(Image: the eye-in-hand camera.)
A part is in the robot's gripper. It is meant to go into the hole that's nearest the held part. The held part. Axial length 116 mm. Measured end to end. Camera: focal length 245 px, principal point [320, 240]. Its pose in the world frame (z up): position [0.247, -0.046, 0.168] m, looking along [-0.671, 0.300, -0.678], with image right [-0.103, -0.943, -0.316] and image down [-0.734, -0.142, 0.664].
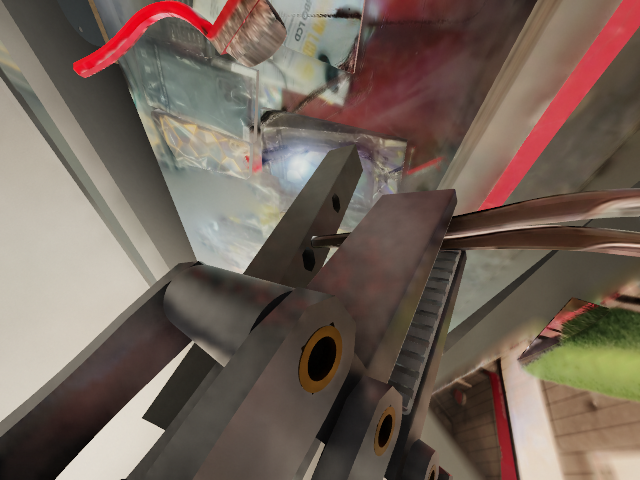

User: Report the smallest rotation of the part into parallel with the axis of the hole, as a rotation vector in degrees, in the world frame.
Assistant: [4, 1, -3]
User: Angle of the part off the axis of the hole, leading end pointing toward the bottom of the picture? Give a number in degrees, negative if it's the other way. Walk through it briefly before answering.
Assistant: Leading end at [313, 242]
50 mm back along its center line: [440, 235]
If it were straight, that would be at [441, 233]
The difference has a component of 1.9 px toward the bottom of the picture
At about 3.01 px/mm, that's 1.9 / 3.01 = 0.6 mm
Its rear end leans asin(0.6 / 50) = 1° that way, so its leading end points toward the top of the picture
=> -1
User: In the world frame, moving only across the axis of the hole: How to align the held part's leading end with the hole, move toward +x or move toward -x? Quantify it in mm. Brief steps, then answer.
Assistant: Move toward the bottom of the picture ≈ 7.3 mm, along [-0.71, -0.20, 0.68]
Move away from the viewer ≈ -2.0 mm, along [-0.65, -0.18, -0.74]
x: 7.3 × -0.71 + -2.0 × -0.65 = -3.9 mm
=> 3.9 mm -x
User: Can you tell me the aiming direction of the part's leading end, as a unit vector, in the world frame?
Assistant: [-0.32, 0.94, -0.07]
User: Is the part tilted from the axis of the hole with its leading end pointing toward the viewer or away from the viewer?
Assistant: away
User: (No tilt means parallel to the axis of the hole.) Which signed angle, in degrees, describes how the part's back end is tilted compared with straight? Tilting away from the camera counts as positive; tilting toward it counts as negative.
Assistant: -5°
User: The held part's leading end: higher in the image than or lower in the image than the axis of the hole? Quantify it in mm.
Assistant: 7.3 mm higher
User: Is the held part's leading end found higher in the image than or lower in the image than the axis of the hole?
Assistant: higher
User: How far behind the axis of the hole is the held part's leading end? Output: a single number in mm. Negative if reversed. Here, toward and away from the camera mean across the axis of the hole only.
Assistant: +2.0
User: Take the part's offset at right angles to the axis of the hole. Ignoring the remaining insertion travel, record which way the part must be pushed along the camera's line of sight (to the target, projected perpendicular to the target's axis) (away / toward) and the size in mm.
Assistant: Toward, 2.0 mm
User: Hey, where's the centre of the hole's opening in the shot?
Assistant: [309, 259]
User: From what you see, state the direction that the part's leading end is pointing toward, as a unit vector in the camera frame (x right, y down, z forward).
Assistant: [-0.83, 0.05, 0.55]
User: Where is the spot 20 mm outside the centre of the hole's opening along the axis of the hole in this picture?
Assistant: [352, 257]
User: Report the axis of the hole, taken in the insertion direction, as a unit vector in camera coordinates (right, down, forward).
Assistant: [-0.88, 0.06, 0.47]
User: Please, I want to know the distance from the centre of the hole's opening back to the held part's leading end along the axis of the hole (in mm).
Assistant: 1.5
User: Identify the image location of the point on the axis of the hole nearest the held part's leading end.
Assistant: [312, 259]
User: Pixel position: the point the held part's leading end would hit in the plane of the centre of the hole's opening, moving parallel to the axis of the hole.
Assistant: [310, 242]
